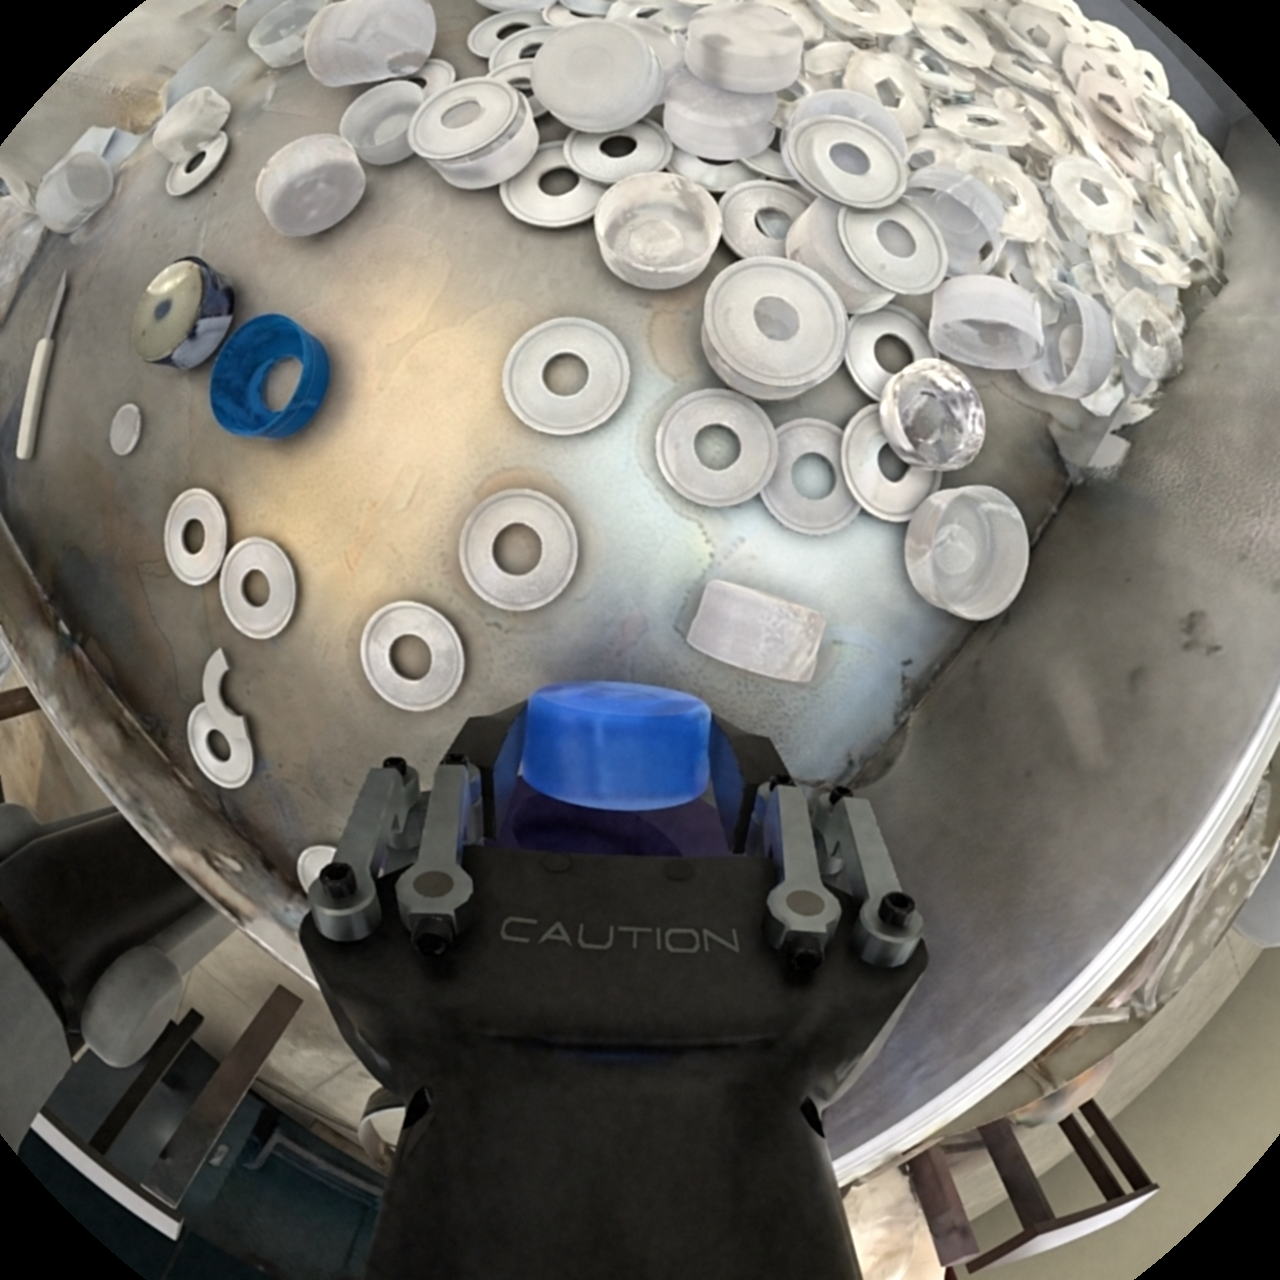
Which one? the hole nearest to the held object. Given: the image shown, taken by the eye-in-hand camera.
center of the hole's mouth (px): (601, 842)
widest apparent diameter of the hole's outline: 186 px
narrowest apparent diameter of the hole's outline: 93 px
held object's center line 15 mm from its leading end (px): (618, 728)
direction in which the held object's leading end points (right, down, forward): [-0.08, 0.99, 0.09]
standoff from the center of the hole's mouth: 23.6 mm
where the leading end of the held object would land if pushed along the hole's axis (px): (590, 834)

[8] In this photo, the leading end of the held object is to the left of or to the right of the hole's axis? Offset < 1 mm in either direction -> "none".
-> left

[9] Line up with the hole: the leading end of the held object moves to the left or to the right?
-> right

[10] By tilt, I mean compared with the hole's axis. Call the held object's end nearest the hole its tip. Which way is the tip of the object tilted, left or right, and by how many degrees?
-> Right, 16 degrees

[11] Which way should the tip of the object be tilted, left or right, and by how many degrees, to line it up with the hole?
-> Left, 16 degrees

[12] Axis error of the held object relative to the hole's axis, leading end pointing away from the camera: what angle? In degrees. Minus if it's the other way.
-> -3
